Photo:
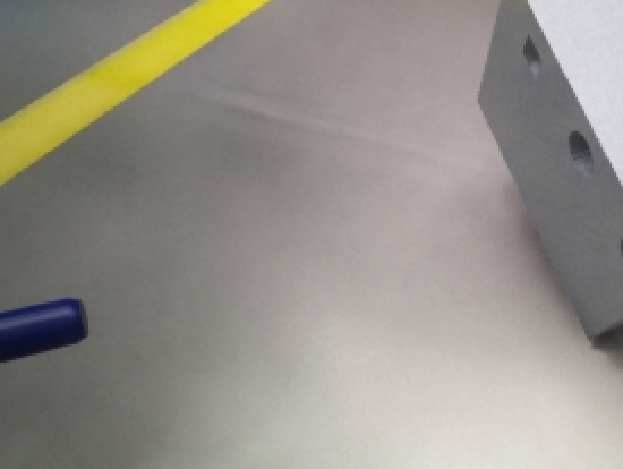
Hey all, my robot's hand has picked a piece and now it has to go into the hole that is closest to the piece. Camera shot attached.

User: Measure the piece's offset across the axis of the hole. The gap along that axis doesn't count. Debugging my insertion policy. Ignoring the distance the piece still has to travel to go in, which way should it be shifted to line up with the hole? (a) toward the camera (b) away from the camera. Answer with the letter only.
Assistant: a
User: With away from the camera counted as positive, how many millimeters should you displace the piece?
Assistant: -7 mm
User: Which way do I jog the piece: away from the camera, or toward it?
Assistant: toward
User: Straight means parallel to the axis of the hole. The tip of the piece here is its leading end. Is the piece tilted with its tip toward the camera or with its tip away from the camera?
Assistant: It's tilted 8° with its tip away from the camera.
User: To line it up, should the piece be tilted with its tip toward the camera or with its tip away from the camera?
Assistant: Tilt it 8° with its tip toward the camera.
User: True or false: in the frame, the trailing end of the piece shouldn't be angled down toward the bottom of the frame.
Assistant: False
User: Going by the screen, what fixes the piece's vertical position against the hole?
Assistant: Bring it lower
